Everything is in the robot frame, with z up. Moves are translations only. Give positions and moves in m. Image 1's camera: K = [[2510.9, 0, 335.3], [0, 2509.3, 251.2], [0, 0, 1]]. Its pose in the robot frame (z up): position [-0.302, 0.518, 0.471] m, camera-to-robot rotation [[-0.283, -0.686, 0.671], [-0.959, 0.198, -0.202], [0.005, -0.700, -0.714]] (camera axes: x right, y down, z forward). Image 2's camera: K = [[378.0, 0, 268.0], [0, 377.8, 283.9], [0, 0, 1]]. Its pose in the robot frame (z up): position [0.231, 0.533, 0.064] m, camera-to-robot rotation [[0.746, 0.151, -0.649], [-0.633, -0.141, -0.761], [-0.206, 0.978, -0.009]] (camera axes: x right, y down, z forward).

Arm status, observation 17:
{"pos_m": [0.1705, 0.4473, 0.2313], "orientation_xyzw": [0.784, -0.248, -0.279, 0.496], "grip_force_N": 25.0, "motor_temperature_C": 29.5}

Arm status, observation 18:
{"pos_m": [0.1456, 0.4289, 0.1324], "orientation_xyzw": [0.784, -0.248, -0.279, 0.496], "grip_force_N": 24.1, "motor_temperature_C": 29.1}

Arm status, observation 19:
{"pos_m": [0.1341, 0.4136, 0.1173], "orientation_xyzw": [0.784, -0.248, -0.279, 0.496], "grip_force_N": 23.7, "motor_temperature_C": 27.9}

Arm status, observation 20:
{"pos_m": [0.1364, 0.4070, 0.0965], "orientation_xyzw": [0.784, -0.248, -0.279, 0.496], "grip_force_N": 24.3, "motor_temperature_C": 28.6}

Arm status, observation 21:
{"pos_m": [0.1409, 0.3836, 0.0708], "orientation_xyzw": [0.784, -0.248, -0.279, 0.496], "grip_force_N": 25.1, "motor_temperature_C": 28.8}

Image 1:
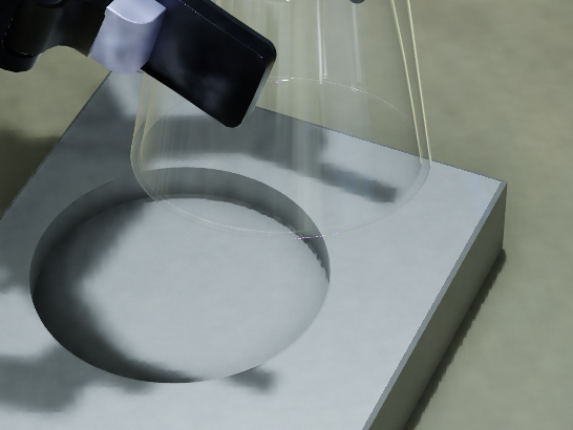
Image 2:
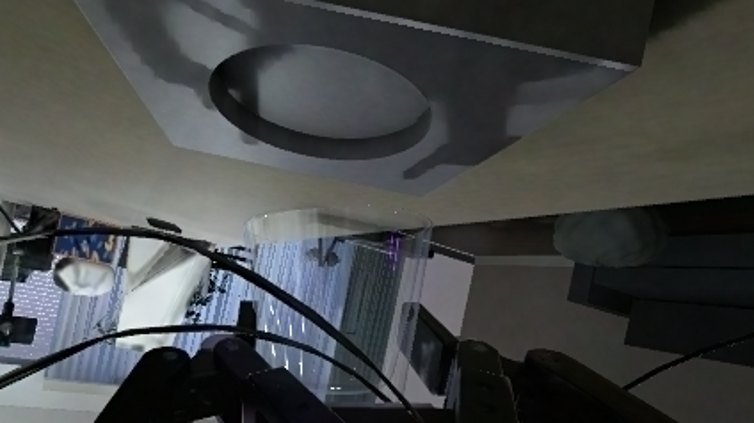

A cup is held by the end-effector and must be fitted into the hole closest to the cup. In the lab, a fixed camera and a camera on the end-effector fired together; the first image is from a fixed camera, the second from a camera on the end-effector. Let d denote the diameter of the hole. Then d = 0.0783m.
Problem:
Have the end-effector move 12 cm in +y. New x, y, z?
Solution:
[0.1409, 0.5036, 0.0708]

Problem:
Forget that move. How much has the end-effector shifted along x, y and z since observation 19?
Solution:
[0.0068, -0.0300, -0.0465]
